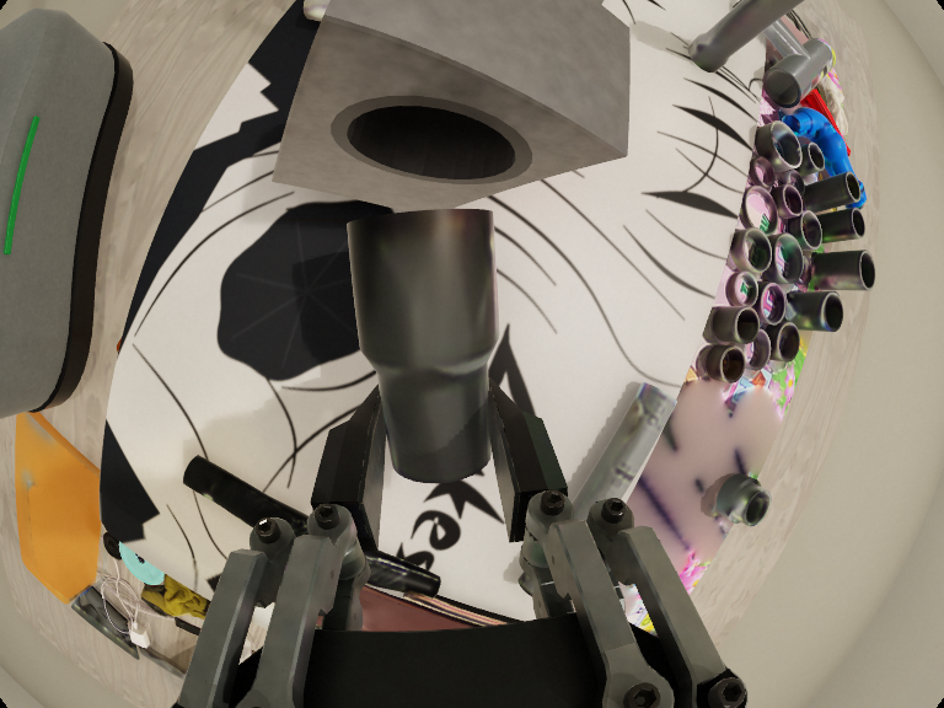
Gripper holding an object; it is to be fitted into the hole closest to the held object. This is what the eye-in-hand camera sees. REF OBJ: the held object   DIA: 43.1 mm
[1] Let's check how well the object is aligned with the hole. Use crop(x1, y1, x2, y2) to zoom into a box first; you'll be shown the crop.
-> crop(100, 60, 680, 640)
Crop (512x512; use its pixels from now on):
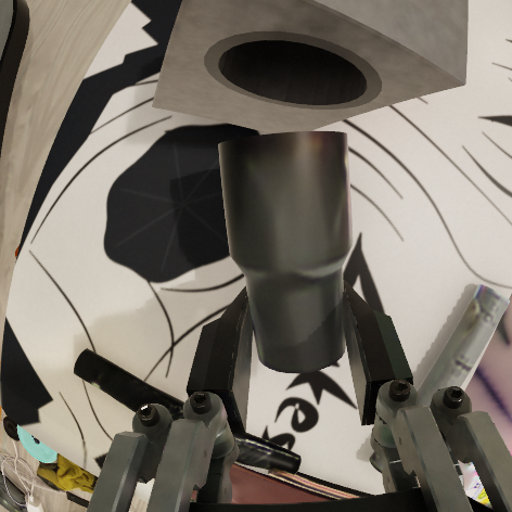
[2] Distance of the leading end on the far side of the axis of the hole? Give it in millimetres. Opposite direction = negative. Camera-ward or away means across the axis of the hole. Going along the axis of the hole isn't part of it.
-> 13
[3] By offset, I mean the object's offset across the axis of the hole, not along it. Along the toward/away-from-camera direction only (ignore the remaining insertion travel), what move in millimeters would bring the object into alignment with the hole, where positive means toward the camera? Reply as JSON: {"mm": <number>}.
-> {"mm": 13}
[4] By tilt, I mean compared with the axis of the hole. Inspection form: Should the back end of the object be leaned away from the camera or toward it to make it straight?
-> The back end should be leaned 9° toward the camera.
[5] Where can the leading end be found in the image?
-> [282, 138]
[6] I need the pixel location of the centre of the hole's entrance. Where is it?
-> [291, 77]
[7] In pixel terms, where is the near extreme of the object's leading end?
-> [287, 132]
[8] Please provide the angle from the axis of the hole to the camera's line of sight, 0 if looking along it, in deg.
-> 66°
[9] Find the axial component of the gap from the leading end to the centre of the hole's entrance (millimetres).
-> 17 mm
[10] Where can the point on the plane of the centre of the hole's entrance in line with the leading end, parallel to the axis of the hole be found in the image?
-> [291, 92]
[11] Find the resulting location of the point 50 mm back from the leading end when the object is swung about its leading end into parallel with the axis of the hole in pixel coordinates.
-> [259, 286]
